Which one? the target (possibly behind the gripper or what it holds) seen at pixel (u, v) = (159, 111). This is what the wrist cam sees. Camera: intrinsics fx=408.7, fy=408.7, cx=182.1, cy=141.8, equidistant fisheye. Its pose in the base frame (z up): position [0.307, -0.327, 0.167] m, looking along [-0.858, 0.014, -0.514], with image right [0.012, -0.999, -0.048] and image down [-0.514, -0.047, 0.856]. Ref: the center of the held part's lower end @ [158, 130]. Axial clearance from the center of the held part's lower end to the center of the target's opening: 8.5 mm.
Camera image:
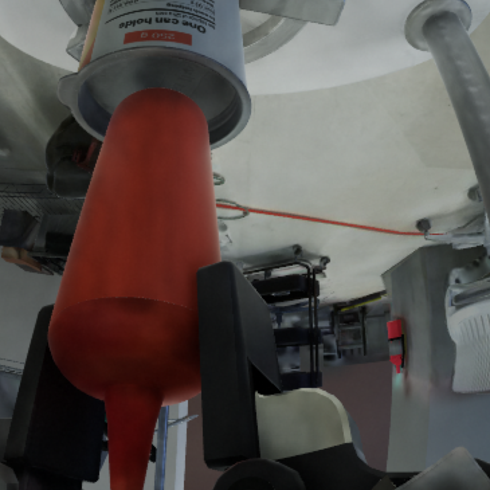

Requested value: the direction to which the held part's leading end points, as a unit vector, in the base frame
[-0.46, 0.03, -0.89]

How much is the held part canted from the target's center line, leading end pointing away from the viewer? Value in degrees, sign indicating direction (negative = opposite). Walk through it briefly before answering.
If it were straight, the held part would be seen about 58° from end-on
It's seen about 30° from end-on
Its rear end leans 58 - 30 = 28° toward the viewer, so its leading end points away from the viewer
Final answer: 28

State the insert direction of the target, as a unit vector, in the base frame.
[0.00, 0.00, -1.00]

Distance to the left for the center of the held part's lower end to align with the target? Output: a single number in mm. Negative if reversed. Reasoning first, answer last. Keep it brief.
Leading end at [158, 130], target at [159, 111]
Gap along the axis ≈ 8.5 mm
Pushed straight in, it lands at [160, 110]
Its miss has a component of 1.4 px to the right
Scale that way ≈ 2.78 px/mm
Offset = 1.4 / 2.78 = 0.5 mm
Final answer: 0.5

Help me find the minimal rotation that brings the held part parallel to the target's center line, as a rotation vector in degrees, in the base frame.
[-2, -27, 0]

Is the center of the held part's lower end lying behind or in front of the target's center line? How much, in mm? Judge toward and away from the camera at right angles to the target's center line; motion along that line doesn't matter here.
0.5 mm in front

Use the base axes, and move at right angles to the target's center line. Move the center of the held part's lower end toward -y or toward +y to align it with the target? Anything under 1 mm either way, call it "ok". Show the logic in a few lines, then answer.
Move to the right ≈ -0.5 mm, along [-0.09, -1.00, 0.00]
Move away from the viewer ≈ 0.5 mm, along [-1.00, 0.09, 0.00]
y: -0.5 × -1.0 + 0.5 × 0.09 = 0.5 mm
Final answer: ok
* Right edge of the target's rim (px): [239, 119]
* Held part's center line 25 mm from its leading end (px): [154, 173]
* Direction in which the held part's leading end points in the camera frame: [0.00, -0.53, 0.85]
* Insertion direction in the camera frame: [0.05, -0.86, 0.51]
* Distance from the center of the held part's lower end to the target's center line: 0.7 mm
